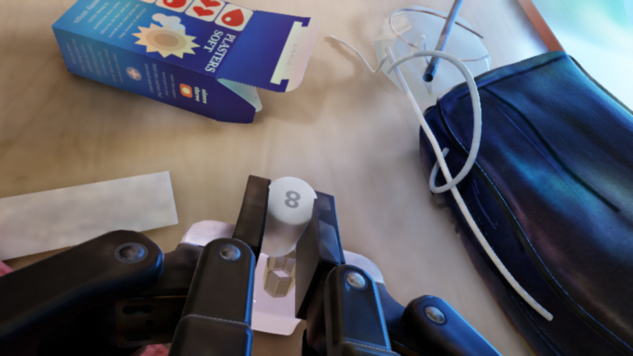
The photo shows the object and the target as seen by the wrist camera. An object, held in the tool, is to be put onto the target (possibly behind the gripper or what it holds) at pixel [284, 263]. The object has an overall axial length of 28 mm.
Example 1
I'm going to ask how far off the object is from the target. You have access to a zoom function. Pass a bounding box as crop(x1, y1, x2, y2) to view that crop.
crop(190, 190, 320, 320)
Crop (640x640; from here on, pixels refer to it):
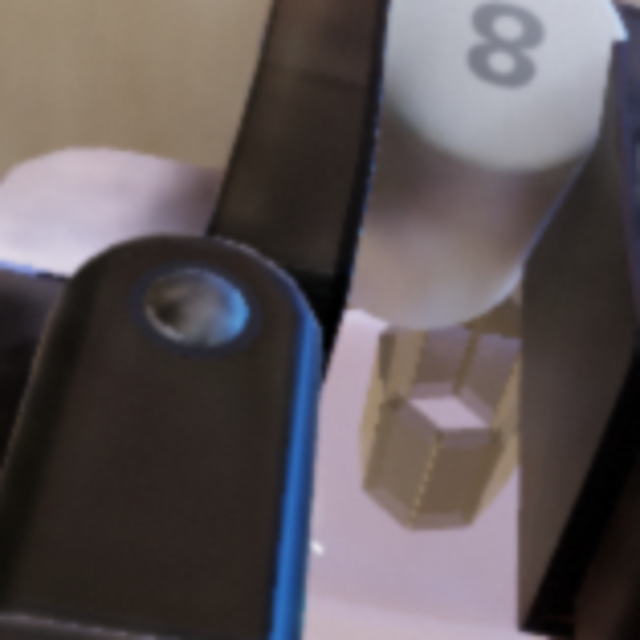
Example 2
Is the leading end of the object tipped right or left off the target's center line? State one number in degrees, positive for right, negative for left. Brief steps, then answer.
Leading end at [418, 216]
20 mm back along its center line: [478, 97]
If it were straight, that would be at [444, 97]
The difference has a component of 32.8 px right
At about 15.1 px/mm, that's 32.8 / 15.1 = 2.2 mm
Its upper end leans asin(2.2 / 20) = 6° that way, so its leading end points left
Final answer: -6
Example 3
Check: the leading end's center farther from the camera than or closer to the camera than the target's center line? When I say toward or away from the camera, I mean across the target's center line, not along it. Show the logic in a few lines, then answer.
Leading end at [418, 216], target at [464, 363]
Gap along the axis ≈ 6.1 mm
Pushed straight on, it lands at [412, 247]
Its miss has a component of 100.0 px farther from the camera
Scale that way ≈ 12.43 px/mm
Offset = 100.0 / 12.43 = 8.0 mm
Final answer: farther
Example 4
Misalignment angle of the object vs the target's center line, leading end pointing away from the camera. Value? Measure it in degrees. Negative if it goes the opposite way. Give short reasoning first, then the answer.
If it were straight, the object would be seen about 23° from end-on
It's seen about 26° from end-on
Its upper end leans 26 - 23 = 3° farther from the camera, so its leading end points closer to the camera
Final answer: -3
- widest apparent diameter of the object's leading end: 237 px
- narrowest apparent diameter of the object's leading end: 216 px
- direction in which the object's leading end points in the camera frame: [-0.29, 0.52, 0.81]
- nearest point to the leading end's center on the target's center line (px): [473, 336]
